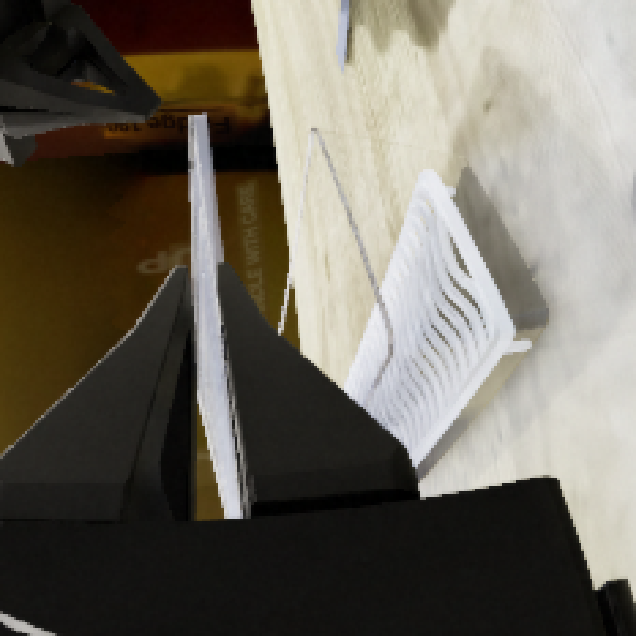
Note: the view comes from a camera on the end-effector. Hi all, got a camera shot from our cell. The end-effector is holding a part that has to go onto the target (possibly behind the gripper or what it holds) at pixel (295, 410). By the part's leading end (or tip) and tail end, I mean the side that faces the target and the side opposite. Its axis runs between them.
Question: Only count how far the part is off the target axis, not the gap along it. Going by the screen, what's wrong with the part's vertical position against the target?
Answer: It's low

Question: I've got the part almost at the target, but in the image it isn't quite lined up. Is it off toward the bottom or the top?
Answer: bottom

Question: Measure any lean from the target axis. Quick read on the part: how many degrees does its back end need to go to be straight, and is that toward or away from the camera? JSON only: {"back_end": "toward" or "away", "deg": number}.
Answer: {"back_end": "toward", "deg": 6}
